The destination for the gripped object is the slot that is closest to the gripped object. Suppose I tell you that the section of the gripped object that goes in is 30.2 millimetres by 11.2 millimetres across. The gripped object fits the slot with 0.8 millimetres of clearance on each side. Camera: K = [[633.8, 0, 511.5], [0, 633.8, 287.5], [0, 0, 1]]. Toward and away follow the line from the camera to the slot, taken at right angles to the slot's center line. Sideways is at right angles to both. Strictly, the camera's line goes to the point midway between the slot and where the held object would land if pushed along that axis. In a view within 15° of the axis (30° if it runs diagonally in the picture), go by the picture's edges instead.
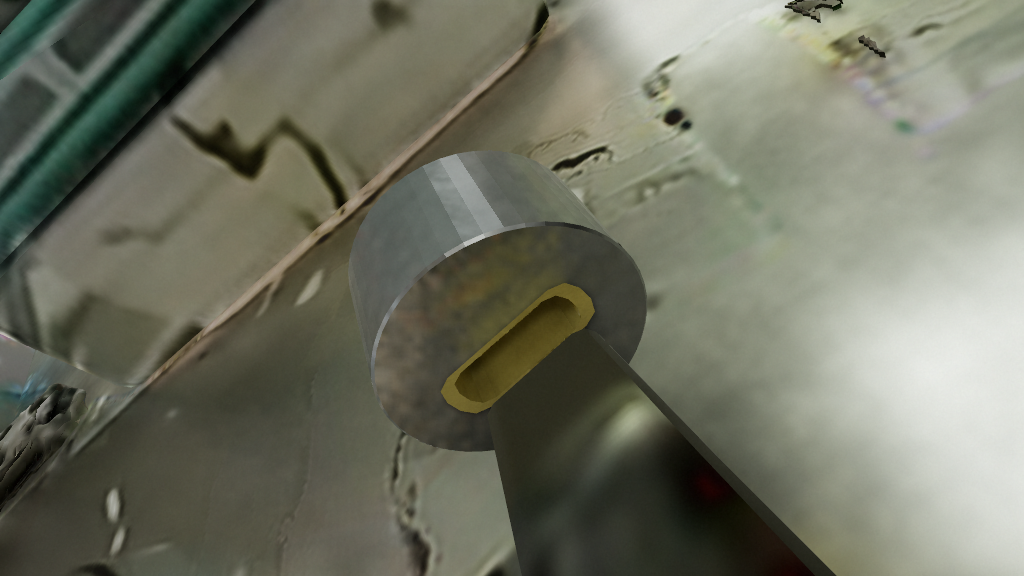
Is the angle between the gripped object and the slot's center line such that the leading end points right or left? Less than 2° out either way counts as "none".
none
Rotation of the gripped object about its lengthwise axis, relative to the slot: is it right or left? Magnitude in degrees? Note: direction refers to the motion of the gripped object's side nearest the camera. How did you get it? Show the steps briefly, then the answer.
Across its leading end, its midline runs from [496, 428] to [601, 335]
Matched to the slot, that would run from [496, 428] to [601, 335]
So it's rolled about 0°
So: 0°
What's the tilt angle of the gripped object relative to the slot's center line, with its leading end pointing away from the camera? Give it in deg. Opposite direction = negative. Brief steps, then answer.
If it were straight, the gripped object would be seen about 49° from end-on
It's seen about 40° from end-on
Its back end leans 49 - 40 = 9° towards the camera, so its leading end points away from the camera
So: 9
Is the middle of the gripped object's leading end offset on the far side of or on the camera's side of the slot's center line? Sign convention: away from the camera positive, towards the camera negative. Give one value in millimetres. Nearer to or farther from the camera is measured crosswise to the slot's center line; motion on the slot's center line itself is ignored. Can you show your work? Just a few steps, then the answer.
Leading end at [547, 383], slot at [518, 351]
Gap along the axis ≈ 15.0 mm
Pushed straight in, it lands at [521, 335]
Its miss has a component of 11.9 px towards the camera
Scale that way ≈ 3.3 px/mm
Offset = 11.9 / 3.3 = 3.6 mm
So: -3.6
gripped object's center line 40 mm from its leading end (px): [634, 547]
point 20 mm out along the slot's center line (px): [552, 417]
